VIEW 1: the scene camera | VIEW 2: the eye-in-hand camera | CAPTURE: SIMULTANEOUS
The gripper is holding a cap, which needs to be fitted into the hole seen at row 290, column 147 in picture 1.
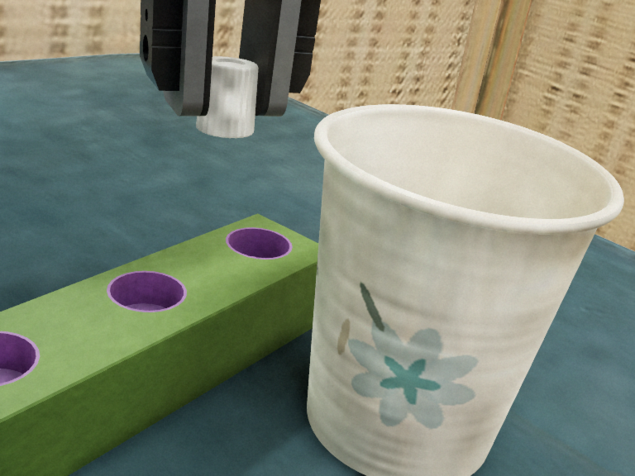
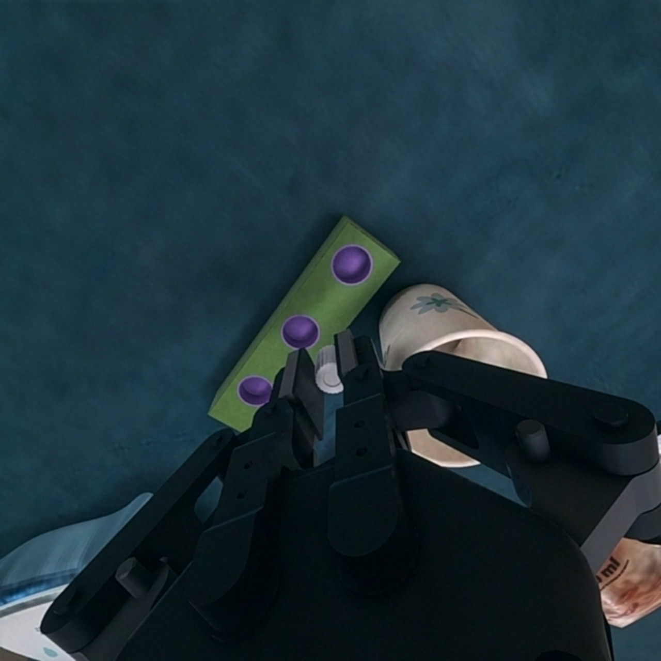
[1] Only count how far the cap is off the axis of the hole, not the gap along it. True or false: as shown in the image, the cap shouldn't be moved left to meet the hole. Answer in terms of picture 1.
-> False
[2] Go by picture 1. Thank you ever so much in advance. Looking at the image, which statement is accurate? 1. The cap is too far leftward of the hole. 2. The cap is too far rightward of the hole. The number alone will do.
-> 2
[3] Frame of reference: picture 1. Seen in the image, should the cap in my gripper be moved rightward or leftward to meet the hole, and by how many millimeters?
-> Leftward, 16.9 mm
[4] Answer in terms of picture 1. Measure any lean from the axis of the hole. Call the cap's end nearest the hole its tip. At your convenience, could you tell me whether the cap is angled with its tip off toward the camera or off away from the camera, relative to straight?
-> Toward
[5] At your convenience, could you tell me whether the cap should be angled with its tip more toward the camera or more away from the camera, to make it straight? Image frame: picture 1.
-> Away
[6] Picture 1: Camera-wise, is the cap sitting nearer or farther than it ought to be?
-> farther
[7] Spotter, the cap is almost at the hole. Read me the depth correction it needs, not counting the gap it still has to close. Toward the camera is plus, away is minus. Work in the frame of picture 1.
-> +5.8 mm
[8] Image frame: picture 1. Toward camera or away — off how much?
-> 5.8 mm away from the camera.
